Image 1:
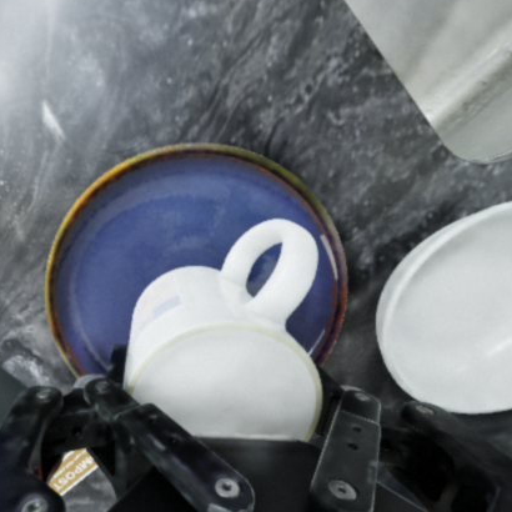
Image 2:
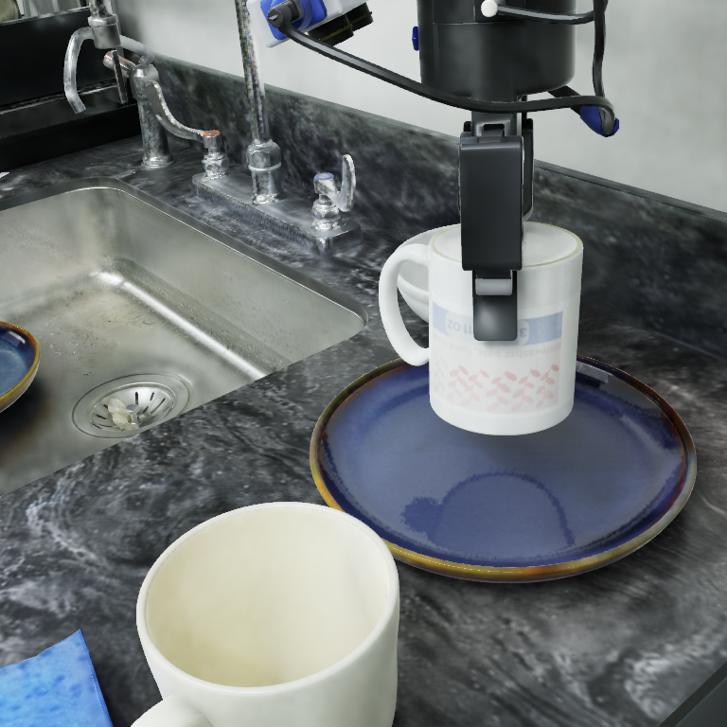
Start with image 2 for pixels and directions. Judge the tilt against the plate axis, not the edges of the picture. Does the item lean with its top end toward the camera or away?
away
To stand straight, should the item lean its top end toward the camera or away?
toward
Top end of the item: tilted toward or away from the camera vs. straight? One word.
away
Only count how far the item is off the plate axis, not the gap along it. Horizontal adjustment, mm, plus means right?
-1.5 mm
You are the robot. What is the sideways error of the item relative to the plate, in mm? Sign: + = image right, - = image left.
+1.5 mm
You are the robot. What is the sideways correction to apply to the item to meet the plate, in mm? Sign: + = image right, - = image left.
-1.5 mm
